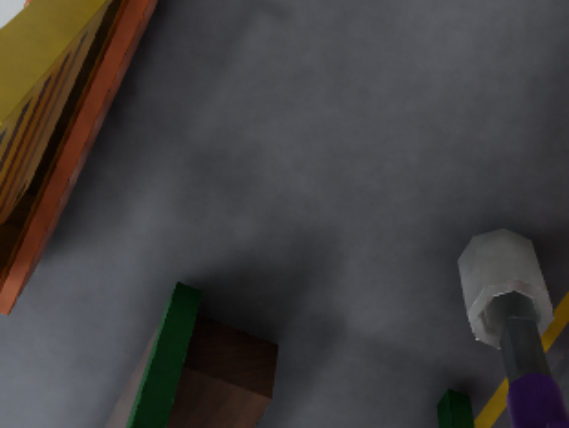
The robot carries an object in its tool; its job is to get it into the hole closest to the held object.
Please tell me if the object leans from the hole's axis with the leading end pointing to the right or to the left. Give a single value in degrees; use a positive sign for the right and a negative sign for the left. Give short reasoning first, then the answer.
Leading end at (515, 324)
30 mm back along its center line: (537, 412)
If it were straight, that would be at (537, 411)
The difference has a component of 0.2 px to the right
At about 4.45 px/mm, that's 0.2 / 4.45 = 0.0 mm
Its rear end leans asin(0.0 / 30) = 0° that way
=> 0

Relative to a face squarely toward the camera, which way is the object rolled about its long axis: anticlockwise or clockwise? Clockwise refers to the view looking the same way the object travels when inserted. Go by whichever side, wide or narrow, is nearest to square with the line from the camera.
clockwise

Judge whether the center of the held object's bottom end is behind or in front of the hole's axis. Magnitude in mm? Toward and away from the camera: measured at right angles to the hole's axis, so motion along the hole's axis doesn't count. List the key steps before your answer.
Leading end at (515, 324), hole at (511, 315)
Gap along the axis ≈ 6.9 mm
Pushed straight in, it lands at (511, 307)
Its miss has a component of 8.0 px toward the viewer
Scale that way ≈ 3.05 px/mm
Offset = 8.0 / 3.05 = 2.6 mm
=> 2.6 mm in front
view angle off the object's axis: 40 deg
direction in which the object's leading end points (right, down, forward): [-0.05, -0.39, 0.92]
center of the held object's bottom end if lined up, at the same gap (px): (515, 333)
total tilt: 0 deg
